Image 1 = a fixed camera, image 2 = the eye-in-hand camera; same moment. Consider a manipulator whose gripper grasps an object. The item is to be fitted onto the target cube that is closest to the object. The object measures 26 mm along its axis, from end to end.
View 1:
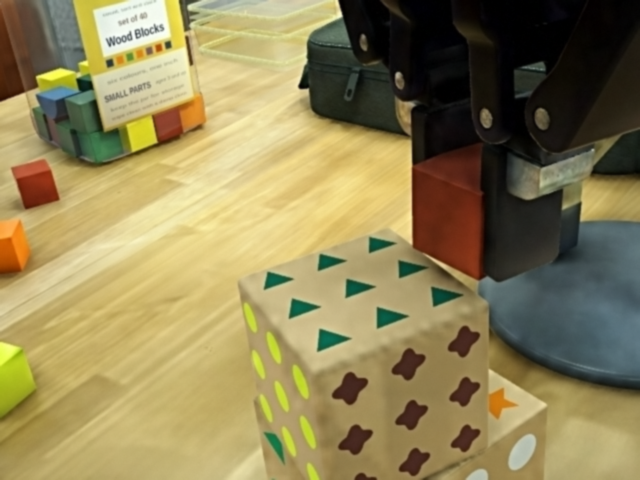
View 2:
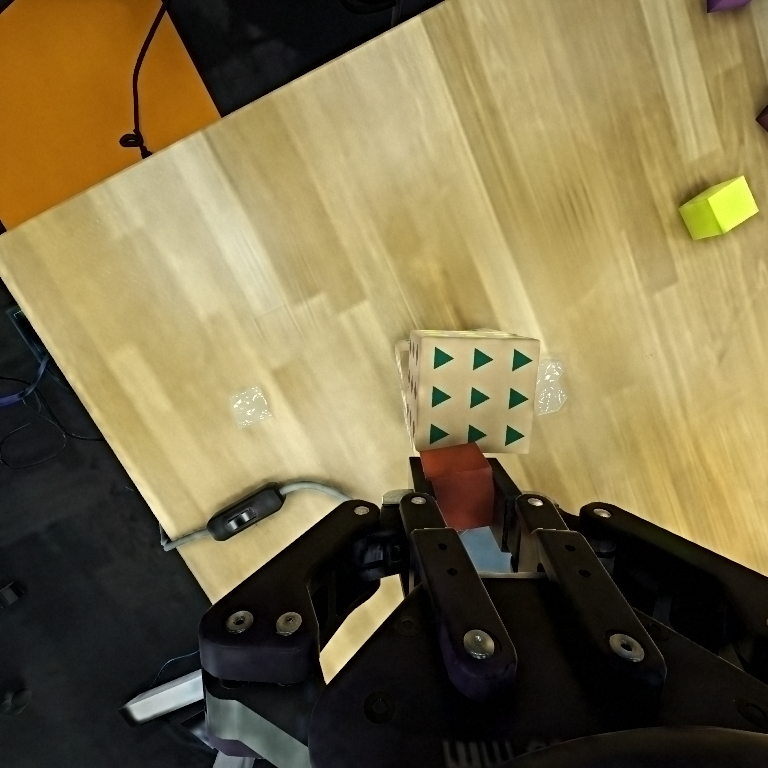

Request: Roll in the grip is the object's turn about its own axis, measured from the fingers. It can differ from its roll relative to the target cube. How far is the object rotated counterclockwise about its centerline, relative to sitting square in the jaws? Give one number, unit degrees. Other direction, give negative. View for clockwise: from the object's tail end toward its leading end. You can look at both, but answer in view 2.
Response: 11
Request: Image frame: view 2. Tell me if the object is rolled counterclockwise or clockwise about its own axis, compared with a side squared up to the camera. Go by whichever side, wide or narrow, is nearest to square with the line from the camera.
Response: clockwise
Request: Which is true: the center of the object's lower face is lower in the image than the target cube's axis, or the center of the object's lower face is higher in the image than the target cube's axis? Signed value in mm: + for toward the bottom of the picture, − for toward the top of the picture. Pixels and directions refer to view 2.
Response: 32
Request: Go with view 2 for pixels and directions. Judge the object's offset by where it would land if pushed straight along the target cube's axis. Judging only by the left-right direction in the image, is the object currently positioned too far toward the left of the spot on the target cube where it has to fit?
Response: Yes
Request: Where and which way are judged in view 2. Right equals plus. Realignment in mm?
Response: 12 mm
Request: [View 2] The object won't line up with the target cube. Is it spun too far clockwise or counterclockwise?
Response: It's spun 12° too far counterclockwise.
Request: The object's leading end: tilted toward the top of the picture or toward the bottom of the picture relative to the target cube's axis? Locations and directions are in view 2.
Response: up
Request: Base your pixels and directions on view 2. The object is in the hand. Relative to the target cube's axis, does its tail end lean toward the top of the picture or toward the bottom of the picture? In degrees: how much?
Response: 2 degrees down
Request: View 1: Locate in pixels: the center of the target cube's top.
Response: [356, 287]
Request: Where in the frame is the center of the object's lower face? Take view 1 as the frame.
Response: [474, 248]
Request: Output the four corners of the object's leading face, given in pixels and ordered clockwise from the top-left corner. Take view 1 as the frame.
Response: [411, 248], [471, 219], [539, 248], [478, 282]
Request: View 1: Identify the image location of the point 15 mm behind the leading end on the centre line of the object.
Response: [476, 201]
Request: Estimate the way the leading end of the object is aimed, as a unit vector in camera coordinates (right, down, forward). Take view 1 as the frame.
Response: [0.07, 0.87, 0.49]
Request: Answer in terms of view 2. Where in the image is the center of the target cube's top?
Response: [477, 398]
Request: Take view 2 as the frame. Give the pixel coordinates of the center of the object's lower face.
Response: [451, 471]
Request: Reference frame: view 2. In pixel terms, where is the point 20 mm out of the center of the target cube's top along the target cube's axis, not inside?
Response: [490, 409]
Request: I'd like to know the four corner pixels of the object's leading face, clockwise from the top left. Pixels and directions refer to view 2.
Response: [419, 451], [475, 441], [482, 491], [427, 501]
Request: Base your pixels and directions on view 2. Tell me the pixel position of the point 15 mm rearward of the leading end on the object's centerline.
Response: [457, 488]
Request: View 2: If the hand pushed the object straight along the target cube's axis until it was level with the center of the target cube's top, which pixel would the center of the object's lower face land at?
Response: [448, 465]
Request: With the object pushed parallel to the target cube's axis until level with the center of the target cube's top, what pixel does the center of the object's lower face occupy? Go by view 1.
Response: [474, 269]
